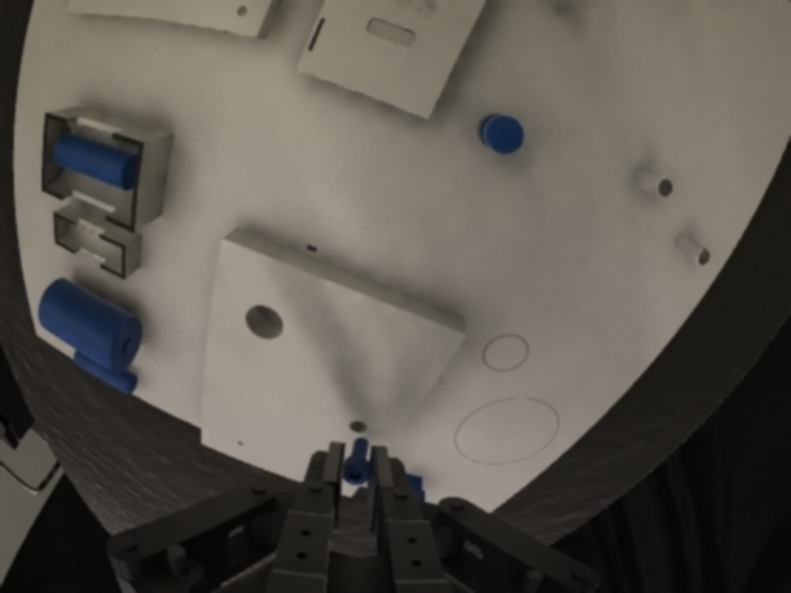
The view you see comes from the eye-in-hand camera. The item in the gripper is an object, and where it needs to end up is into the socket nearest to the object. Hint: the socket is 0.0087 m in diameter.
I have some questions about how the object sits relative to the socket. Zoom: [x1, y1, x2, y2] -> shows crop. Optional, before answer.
[280, 360, 440, 520]
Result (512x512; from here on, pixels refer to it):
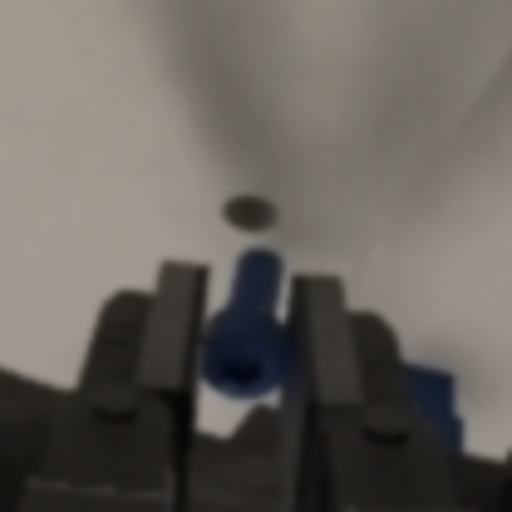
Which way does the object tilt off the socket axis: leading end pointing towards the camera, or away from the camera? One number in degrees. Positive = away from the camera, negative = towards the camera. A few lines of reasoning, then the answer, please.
If it were straight, the object would be seen about 54° from end-on
It's seen about 34° from end-on
Its tail end leans 54 - 34 = 20° towards the camera, so its leading end points away from the camera
=> 20
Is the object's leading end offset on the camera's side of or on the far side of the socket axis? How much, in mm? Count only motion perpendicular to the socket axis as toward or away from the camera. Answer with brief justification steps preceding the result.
Leading end at (260, 266), socket at (250, 215)
Gap along the axis ≈ 5.3 mm
Pushed straight in, it lands at (264, 241)
Its miss has a component of 23.2 px away from the camera
Scale that way ≈ 3.78 px/mm
Offset = 23.2 / 3.78 = 6.1 mm
=> far side, 6.1 mm
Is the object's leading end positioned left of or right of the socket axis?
right
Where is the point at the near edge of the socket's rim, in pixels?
(253, 198)
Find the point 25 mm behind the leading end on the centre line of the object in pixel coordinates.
(241, 360)
